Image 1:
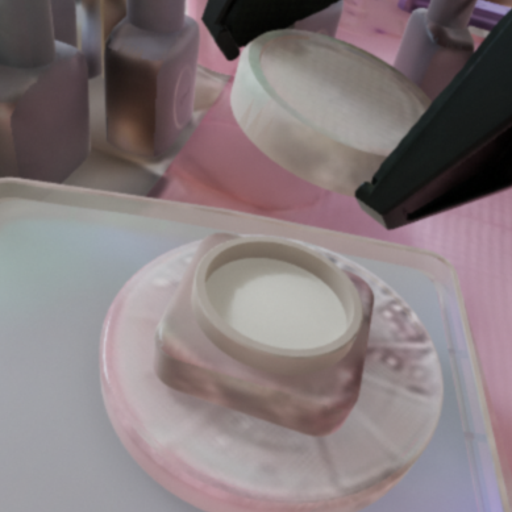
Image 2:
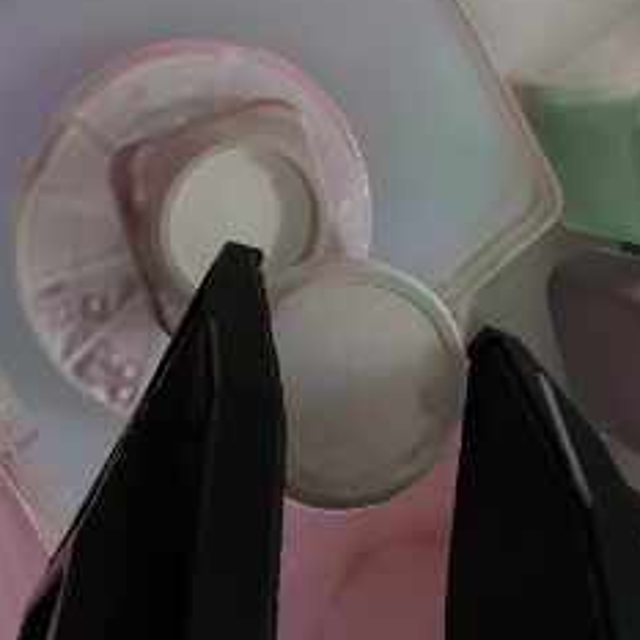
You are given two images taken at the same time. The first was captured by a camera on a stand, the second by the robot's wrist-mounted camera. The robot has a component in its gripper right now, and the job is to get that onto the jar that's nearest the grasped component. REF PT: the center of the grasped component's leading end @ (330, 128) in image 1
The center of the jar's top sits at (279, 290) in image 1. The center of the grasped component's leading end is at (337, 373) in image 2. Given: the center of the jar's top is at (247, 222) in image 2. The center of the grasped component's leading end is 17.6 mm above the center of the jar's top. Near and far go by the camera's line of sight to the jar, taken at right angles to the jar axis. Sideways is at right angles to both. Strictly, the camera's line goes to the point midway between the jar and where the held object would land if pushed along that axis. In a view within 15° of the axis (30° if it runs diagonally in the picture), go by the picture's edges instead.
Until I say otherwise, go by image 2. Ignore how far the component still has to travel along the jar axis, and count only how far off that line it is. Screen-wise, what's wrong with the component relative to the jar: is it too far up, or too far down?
It's too far down on the screen.
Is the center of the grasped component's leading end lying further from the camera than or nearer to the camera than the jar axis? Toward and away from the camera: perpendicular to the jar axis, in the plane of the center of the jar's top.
Further
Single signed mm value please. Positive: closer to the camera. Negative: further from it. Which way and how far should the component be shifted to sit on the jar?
13.3
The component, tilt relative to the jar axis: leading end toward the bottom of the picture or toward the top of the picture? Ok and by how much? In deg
Up, 4°
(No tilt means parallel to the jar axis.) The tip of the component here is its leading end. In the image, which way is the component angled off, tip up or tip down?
Tip up
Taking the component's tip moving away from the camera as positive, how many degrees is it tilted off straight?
7°
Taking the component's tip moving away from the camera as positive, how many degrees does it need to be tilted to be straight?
-7°
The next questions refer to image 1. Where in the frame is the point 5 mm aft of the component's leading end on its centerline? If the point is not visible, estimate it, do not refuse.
(344, 98)
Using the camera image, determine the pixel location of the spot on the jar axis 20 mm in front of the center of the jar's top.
(312, 175)
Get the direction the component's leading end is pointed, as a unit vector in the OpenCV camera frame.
[-0.30, 0.59, 0.75]
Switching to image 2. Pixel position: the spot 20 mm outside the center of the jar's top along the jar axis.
(303, 244)
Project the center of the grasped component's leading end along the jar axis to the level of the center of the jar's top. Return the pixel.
(284, 340)
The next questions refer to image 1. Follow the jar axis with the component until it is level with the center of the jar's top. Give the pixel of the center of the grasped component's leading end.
(302, 223)
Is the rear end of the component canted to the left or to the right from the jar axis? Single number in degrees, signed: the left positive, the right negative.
-8
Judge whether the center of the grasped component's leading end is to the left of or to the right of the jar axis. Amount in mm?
Right, 0.6 mm
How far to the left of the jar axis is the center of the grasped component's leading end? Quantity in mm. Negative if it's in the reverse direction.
-0.6
